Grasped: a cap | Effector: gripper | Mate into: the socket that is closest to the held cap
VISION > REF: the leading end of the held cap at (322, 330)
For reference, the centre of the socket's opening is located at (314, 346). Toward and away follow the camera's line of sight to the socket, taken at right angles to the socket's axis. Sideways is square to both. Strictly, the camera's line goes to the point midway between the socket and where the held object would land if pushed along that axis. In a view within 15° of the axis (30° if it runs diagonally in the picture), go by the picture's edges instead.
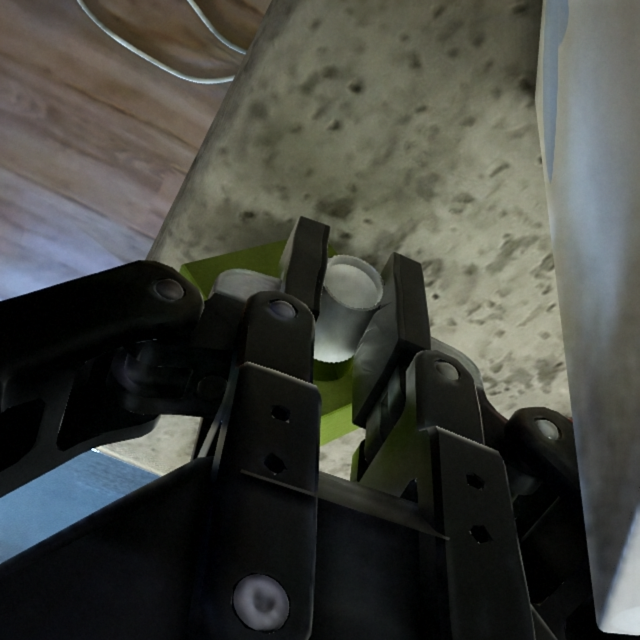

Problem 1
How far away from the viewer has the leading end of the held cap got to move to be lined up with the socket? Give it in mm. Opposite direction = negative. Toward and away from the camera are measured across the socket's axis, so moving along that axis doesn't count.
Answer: +2.6

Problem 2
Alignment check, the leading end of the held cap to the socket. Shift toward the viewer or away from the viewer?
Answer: Away

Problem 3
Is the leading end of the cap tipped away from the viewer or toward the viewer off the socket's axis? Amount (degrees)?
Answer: 4° away
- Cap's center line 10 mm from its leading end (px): (338, 304)
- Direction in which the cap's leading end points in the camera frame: [-0.34, 0.56, 0.75]
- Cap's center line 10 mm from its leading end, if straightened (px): (338, 302)
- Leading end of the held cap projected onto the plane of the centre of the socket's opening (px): (309, 353)
